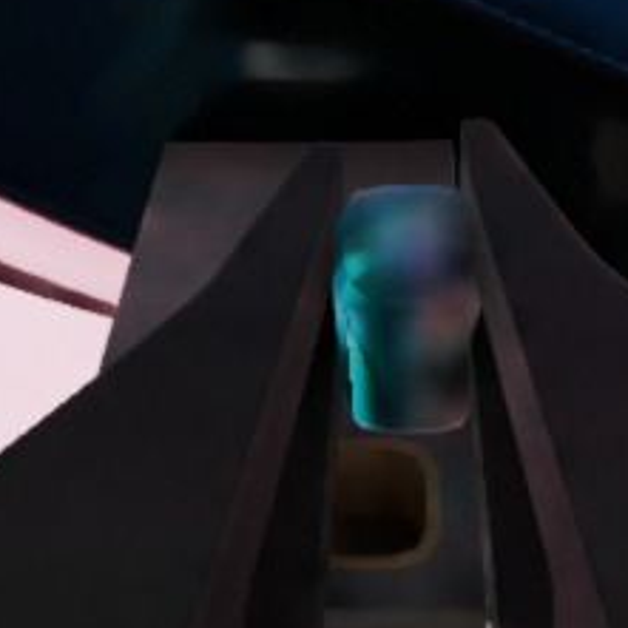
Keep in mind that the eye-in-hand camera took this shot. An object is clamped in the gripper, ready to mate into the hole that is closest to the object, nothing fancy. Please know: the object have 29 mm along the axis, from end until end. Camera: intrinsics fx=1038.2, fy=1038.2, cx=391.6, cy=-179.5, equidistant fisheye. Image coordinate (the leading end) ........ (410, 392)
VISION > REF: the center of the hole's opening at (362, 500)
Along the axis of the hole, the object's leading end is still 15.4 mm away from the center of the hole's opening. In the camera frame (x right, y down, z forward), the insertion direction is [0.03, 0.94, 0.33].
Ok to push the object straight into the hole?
No. Tilt the object's back end 4.4 degrees further from the camera, pivoting on its leading end. Shift the object 6 mm to the left and 5 mm nearer to the camera. Then push it straight in.
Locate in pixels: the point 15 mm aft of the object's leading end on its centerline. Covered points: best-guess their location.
(409, 311)
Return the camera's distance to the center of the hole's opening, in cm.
13.2 cm
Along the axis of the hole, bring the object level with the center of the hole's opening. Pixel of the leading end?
(412, 467)
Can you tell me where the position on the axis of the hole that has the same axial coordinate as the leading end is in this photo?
(355, 427)
